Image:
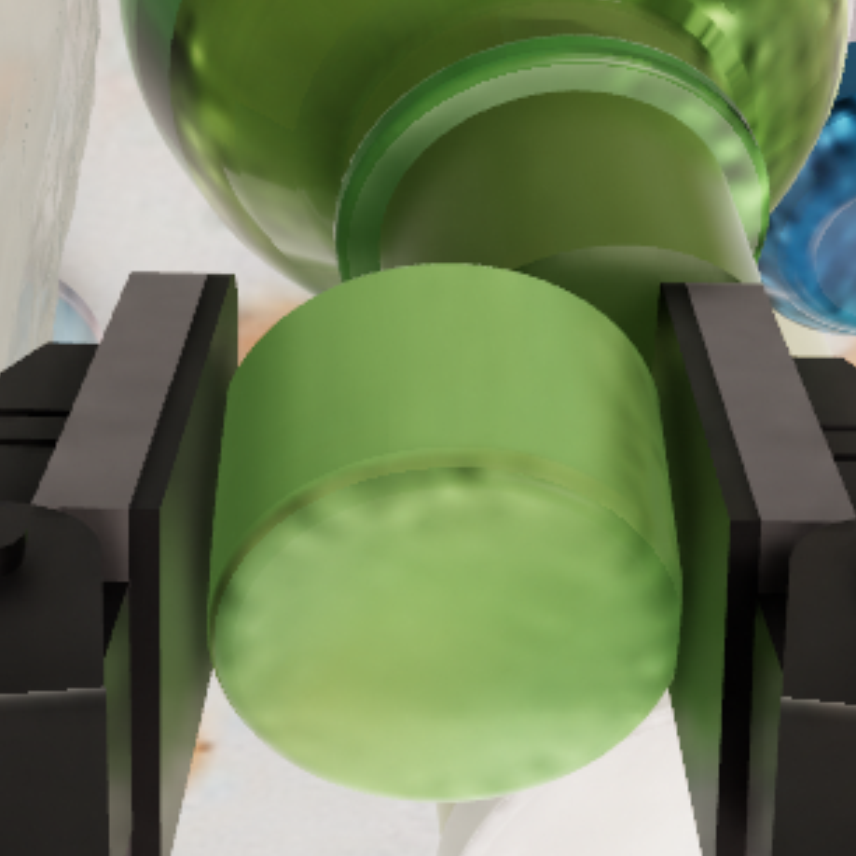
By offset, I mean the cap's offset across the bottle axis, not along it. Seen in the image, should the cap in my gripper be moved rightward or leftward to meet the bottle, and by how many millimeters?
Rightward, 10.6 mm

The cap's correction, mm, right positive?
10.6 mm

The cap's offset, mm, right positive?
-10.6 mm

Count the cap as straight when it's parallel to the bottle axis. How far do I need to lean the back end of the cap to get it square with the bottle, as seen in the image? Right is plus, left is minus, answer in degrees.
5°

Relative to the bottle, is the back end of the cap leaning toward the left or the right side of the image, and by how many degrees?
Toward the left side, 5 degrees

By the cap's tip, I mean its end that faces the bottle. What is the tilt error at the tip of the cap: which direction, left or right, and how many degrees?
Right, 5°

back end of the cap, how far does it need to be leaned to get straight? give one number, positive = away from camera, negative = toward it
+2°

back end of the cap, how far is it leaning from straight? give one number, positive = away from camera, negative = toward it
-2°
